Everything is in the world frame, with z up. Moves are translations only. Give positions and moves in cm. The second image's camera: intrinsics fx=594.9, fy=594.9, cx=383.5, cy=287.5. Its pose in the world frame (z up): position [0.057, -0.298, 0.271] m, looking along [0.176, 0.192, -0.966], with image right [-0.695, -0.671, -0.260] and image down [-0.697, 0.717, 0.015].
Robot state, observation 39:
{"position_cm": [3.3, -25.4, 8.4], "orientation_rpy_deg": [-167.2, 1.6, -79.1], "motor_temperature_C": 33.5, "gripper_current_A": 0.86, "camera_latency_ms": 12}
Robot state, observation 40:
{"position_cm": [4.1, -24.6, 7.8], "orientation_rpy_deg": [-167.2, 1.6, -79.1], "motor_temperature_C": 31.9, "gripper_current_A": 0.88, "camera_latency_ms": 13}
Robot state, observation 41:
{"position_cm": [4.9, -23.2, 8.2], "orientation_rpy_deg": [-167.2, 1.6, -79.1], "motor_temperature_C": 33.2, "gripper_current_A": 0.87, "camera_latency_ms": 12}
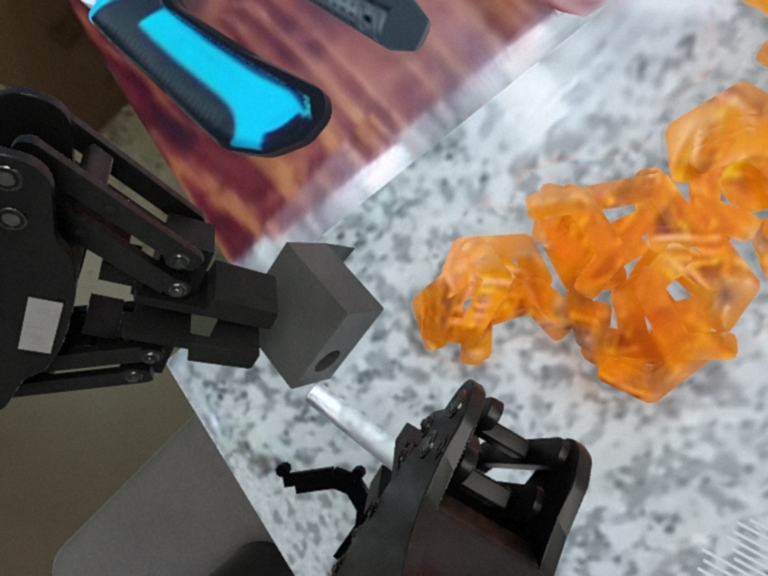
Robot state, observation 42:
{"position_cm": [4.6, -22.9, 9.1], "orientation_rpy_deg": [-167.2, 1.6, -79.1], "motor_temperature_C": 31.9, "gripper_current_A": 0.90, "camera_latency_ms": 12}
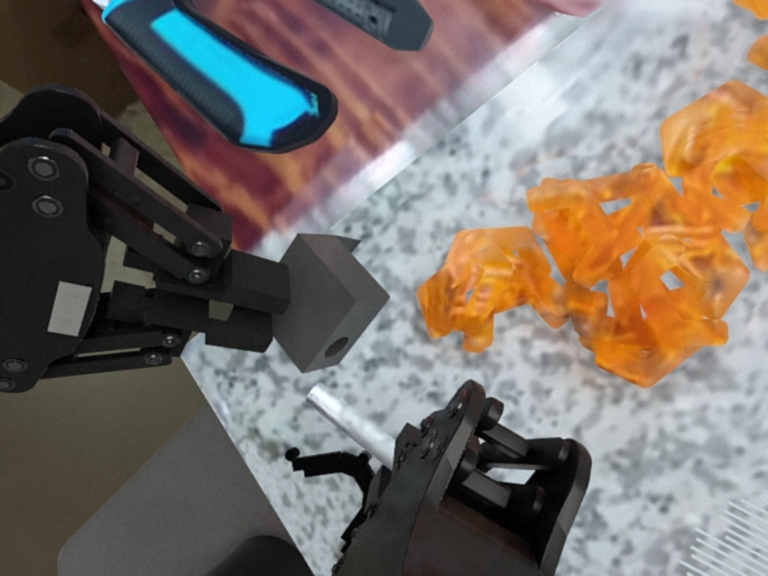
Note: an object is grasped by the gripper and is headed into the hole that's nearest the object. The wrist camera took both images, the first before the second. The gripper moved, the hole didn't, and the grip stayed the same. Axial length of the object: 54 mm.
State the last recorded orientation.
[-167.2, 1.6, -79.1]

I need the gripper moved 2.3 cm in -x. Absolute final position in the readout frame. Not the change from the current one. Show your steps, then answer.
Now at [4.6, -22.9, 9.1]
Move by [-2.3, 0.0, 0.0]
x: 4.6 - 2.3 = 2.3
y: -22.9 + 0.0 = -22.9
z: 9.1 + 0.0 = 9.1
=> [2.3, -22.9, 9.1]
